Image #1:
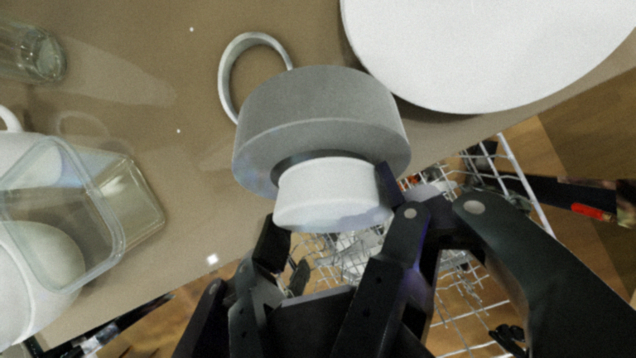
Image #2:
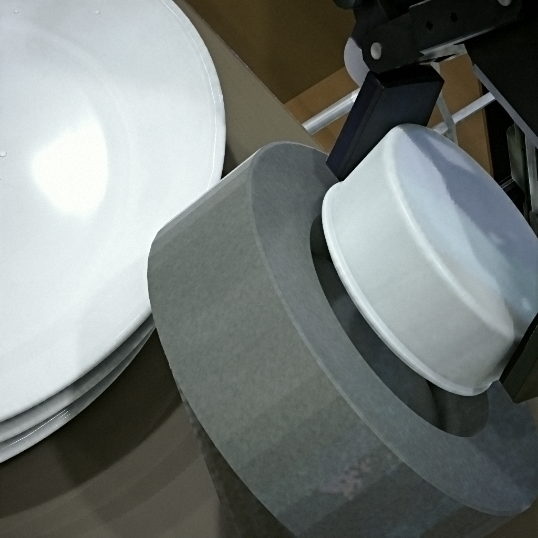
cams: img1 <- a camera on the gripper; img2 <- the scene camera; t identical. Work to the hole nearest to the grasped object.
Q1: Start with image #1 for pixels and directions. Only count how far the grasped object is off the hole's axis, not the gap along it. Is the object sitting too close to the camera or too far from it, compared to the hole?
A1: Too close
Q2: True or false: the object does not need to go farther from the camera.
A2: False
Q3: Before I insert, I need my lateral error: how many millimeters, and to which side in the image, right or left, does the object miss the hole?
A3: 4.9 mm, right
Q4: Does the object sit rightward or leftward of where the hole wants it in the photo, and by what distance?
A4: Rightward, 4.9 mm
